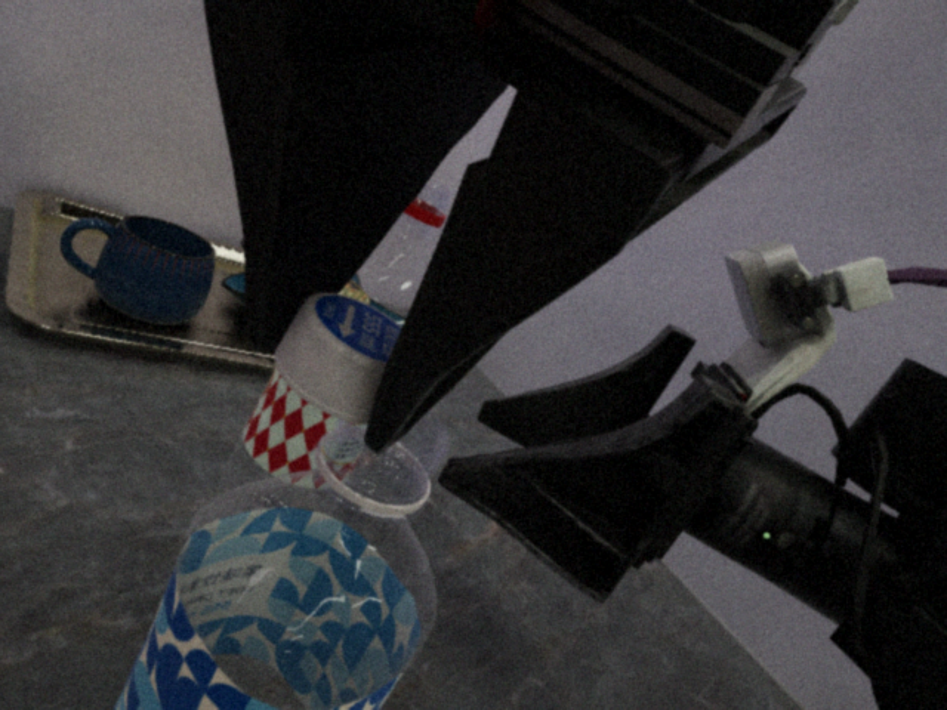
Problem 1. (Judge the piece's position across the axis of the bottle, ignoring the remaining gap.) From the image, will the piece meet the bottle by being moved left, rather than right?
No

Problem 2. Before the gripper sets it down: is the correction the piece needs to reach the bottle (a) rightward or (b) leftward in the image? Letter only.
a

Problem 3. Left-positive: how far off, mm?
17.5 mm

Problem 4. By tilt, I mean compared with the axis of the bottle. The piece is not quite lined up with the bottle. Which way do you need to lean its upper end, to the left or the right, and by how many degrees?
To the left, 4°

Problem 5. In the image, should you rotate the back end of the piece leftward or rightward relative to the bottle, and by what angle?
Leftward, 4°

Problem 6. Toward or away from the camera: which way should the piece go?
Away from the camera

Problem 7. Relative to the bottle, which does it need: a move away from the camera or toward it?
away

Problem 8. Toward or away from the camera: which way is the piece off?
Toward the camera

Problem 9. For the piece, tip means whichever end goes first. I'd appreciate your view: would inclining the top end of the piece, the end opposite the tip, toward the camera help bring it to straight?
No
